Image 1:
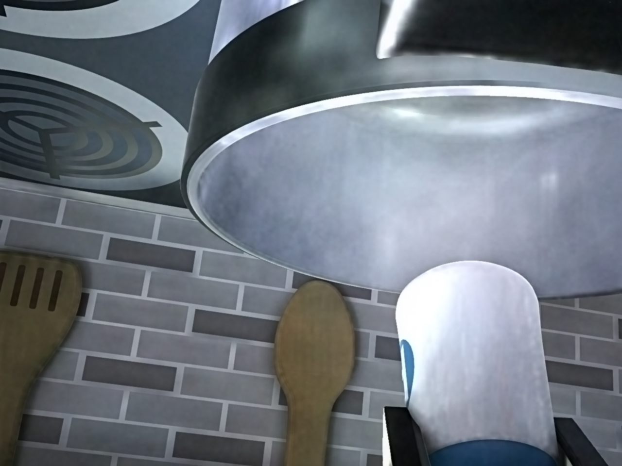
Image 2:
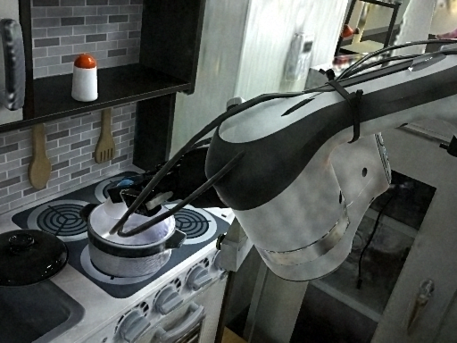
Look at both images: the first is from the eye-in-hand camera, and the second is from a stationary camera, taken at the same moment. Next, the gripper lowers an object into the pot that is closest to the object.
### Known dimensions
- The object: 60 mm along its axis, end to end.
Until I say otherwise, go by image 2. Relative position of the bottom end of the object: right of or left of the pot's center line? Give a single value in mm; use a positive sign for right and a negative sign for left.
-26.5
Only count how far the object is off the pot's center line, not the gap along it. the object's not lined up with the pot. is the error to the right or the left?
to the left
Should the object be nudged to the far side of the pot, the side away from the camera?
No
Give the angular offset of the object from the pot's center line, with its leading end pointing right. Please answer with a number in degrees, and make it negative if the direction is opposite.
-20
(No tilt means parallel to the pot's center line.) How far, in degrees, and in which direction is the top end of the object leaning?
20° to the right
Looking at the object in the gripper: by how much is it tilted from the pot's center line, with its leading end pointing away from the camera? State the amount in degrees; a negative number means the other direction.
17
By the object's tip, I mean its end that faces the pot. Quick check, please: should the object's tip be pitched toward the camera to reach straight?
Yes
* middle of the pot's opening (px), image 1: (465, 231)
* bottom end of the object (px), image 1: (464, 301)
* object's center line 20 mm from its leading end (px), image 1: (472, 368)
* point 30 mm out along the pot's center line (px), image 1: (460, 370)
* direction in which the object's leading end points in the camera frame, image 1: [0.05, -0.71, 0.71]
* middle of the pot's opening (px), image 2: (132, 219)
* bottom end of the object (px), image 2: (114, 209)
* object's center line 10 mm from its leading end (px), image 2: (116, 205)
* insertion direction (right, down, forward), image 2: [-0.15, 0.88, 0.46]
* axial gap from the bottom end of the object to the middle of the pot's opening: 8.4 mm
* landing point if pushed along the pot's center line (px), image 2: (114, 214)
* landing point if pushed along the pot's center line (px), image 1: (465, 269)
